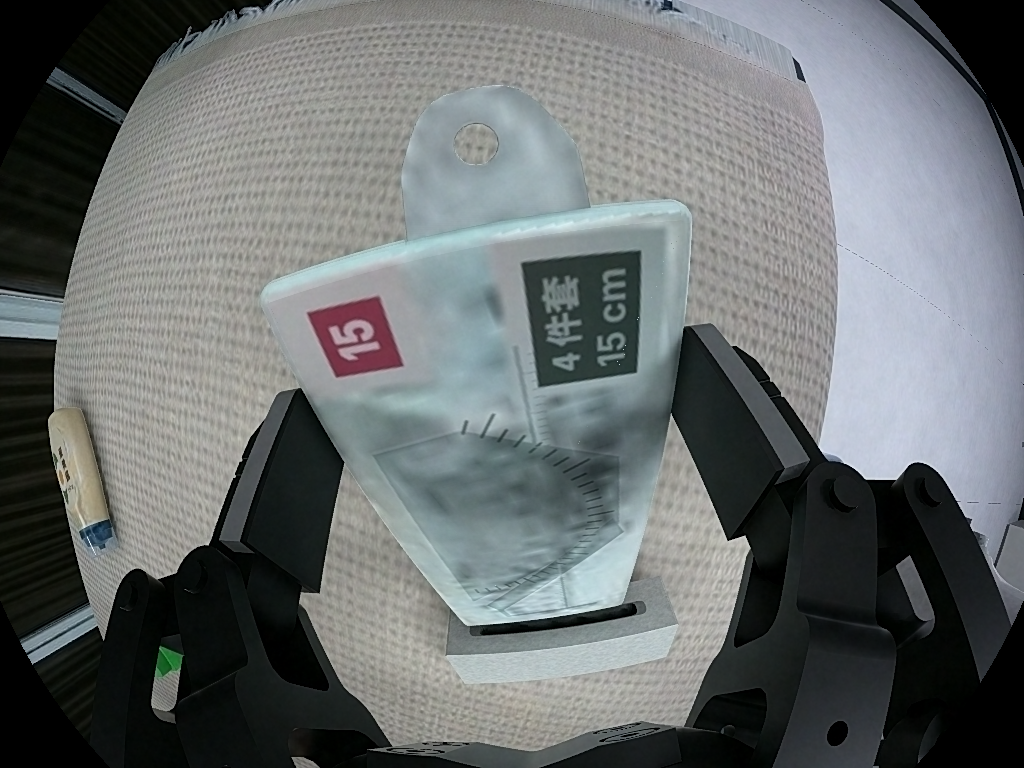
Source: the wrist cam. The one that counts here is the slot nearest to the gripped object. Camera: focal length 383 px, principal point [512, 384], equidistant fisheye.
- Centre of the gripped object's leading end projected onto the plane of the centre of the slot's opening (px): [544, 618]
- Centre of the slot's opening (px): [558, 621]

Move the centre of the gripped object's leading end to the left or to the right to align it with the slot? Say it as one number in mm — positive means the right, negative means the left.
+6.5

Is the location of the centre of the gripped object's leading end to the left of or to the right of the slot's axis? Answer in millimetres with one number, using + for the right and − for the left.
-6.5

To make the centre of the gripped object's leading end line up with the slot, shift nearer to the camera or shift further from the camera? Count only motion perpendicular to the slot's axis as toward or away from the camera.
Nearer

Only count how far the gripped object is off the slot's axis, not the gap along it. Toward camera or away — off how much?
3.3 mm away from the camera.
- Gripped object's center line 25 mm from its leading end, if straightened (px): [538, 586]
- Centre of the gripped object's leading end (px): [543, 613]
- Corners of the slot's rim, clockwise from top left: [479, 622], [634, 602], [638, 614], [478, 635]

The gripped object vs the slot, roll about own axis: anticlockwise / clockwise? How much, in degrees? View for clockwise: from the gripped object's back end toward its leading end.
1.3 deg anticlockwise

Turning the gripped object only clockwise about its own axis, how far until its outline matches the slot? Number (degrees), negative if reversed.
+1.3

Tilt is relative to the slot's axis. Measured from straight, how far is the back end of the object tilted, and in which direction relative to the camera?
13.5°, toward the camera

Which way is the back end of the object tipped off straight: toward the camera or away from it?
The back end is tipped toward the camera.

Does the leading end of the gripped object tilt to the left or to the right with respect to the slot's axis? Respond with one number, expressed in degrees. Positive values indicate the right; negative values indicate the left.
-0.1
